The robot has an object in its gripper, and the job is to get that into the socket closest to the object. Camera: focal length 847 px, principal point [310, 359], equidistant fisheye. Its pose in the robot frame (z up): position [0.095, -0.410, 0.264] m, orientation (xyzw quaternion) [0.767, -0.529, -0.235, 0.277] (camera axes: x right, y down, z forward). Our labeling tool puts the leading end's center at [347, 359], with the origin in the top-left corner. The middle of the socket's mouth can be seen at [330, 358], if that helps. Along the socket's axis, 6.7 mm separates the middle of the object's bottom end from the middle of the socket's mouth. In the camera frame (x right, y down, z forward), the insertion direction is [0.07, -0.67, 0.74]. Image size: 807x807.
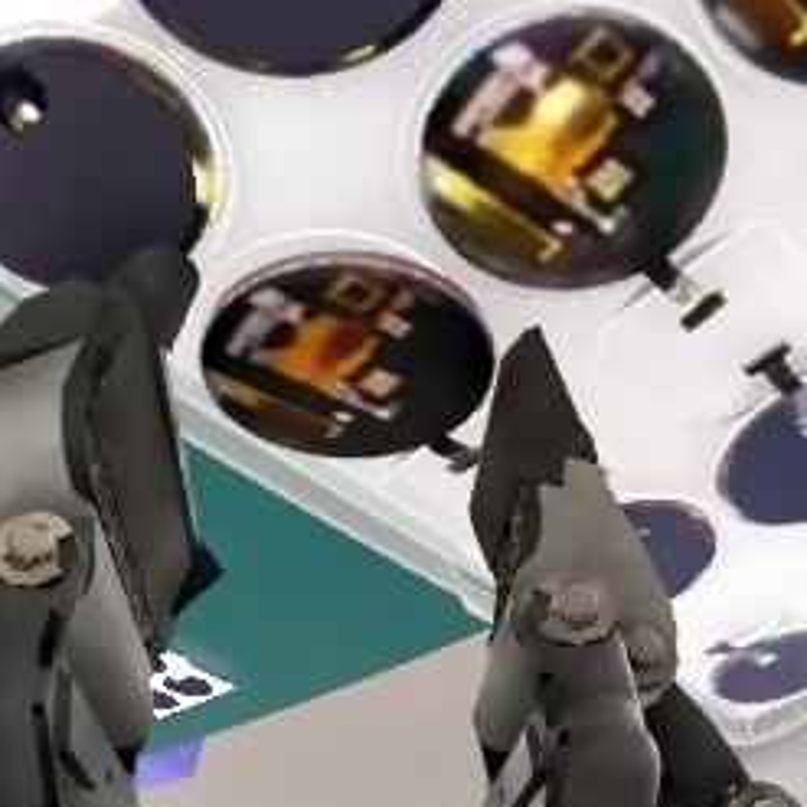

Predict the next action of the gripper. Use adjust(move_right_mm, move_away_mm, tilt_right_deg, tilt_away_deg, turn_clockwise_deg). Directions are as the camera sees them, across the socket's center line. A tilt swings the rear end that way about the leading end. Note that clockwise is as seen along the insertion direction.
adjust(-2.8, 6.1, -1, -6, 0)
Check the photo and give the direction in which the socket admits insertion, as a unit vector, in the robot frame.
[0.00, 0.00, -1.00]
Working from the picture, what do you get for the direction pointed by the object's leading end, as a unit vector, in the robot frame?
[0.09, 0.05, -0.99]
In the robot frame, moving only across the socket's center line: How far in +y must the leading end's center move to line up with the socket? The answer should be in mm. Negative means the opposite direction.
0.7
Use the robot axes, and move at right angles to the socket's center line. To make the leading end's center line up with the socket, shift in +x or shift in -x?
-x
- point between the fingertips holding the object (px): [347, 360]
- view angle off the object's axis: 48.2 degrees
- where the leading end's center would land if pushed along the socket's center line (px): [348, 331]
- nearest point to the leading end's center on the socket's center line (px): [328, 386]
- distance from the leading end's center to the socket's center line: 6.7 mm
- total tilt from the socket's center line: 5.9 degrees
